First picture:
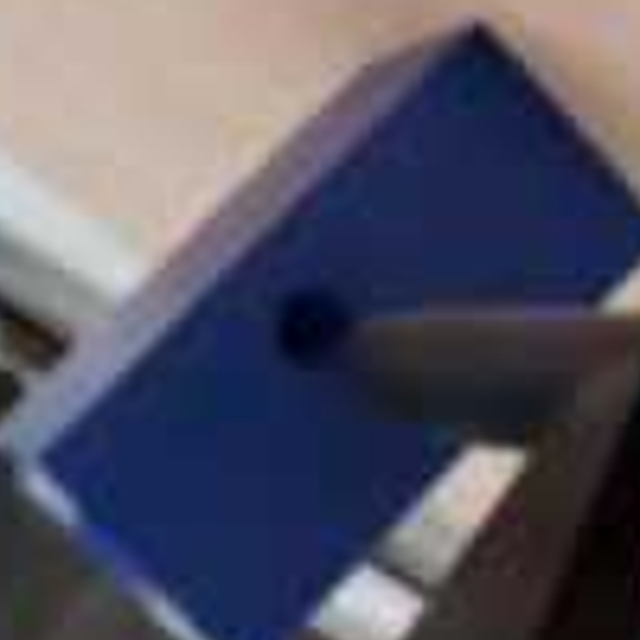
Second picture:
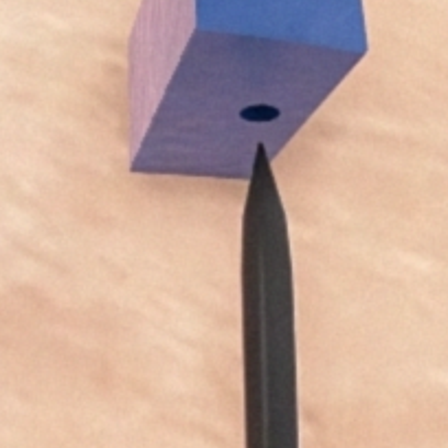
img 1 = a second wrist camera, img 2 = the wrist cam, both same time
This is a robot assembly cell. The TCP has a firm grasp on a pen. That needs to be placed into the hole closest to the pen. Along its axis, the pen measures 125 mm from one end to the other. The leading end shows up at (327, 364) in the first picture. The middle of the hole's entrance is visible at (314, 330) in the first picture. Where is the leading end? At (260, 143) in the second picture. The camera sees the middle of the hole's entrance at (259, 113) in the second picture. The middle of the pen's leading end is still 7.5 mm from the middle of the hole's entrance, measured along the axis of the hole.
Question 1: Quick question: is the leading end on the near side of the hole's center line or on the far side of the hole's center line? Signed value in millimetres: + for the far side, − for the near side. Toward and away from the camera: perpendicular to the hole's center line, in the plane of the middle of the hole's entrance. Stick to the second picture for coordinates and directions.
-3.1

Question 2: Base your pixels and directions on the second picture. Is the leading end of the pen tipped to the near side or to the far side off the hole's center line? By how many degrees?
0°
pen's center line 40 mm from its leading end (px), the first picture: (523, 380)
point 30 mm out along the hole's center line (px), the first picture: (437, 333)
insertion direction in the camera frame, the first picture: [-0.25, 0.08, 0.96]
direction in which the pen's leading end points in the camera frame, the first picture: [-0.26, 0.07, 0.96]
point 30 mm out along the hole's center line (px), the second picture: (268, 270)
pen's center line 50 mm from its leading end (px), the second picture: (271, 430)
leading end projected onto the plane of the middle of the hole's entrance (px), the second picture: (258, 106)
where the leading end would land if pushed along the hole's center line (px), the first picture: (301, 362)
